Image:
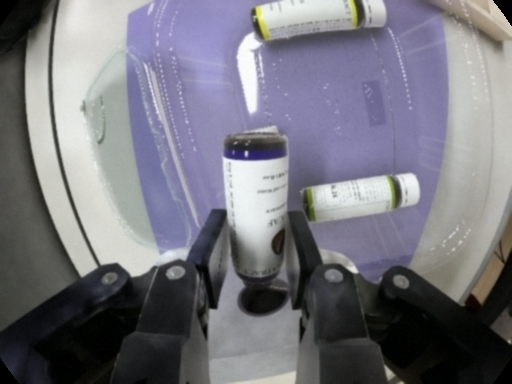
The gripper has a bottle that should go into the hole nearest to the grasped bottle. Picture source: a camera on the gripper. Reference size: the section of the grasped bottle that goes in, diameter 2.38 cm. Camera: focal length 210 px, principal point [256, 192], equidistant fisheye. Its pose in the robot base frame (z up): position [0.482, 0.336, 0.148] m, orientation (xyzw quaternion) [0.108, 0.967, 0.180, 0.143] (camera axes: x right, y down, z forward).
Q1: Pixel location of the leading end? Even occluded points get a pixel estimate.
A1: [258, 278]

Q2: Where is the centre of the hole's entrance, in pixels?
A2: [263, 295]

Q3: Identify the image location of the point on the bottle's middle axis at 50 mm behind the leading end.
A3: [255, 185]

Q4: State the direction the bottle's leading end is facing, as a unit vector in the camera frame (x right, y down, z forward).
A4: [0.02, 0.92, 0.39]

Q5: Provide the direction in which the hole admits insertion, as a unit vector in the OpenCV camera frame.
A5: [0.26, 0.91, 0.32]

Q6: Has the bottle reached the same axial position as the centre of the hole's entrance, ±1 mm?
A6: No

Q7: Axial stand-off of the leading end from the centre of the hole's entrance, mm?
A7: 25.3 mm

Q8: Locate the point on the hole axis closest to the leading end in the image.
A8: [252, 265]

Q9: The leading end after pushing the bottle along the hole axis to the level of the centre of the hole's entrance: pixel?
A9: [269, 308]

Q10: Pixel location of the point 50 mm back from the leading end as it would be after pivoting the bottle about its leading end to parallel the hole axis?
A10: [226, 187]

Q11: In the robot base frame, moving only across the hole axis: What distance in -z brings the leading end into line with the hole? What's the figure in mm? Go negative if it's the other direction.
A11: 10.4

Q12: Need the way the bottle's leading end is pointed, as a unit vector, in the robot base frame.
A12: [0.25, 0.97, 0.00]

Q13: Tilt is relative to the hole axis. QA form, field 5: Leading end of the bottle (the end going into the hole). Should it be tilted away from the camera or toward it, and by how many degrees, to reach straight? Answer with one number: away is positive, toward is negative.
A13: -7°

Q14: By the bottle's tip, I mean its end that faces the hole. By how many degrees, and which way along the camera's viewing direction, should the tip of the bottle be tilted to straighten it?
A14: 7° toward the camera

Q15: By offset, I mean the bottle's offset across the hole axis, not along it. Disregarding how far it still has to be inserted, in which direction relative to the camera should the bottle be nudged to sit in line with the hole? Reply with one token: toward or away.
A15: away

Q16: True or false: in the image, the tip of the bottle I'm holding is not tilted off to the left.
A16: False

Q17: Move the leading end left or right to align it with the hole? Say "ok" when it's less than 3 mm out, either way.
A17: ok

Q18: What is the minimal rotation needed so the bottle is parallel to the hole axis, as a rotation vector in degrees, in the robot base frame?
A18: [0, 0, 14]

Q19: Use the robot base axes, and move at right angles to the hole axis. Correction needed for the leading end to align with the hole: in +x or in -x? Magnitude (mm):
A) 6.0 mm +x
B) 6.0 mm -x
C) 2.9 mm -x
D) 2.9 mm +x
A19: A

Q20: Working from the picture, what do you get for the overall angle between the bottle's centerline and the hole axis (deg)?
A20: 14 degrees
